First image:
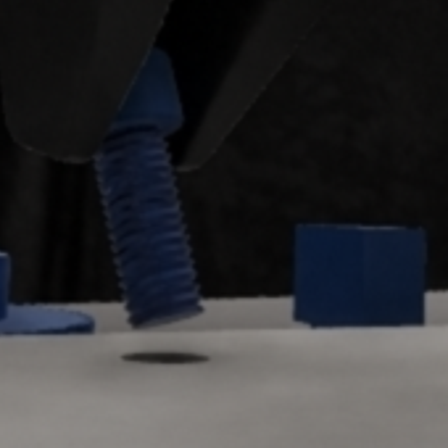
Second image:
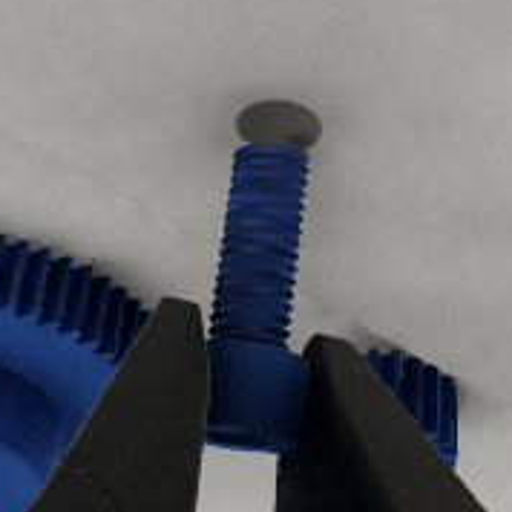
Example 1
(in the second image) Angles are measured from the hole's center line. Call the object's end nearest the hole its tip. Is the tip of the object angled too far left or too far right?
Too far right

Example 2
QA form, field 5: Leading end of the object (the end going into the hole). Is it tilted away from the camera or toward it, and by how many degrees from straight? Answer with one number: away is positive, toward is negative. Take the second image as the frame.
-17.7°

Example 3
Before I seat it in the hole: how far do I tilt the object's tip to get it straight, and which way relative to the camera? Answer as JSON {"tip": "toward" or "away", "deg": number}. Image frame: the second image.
{"tip": "away", "deg": 17.7}

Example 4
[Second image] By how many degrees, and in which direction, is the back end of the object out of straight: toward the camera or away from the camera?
17.7°, away from the camera
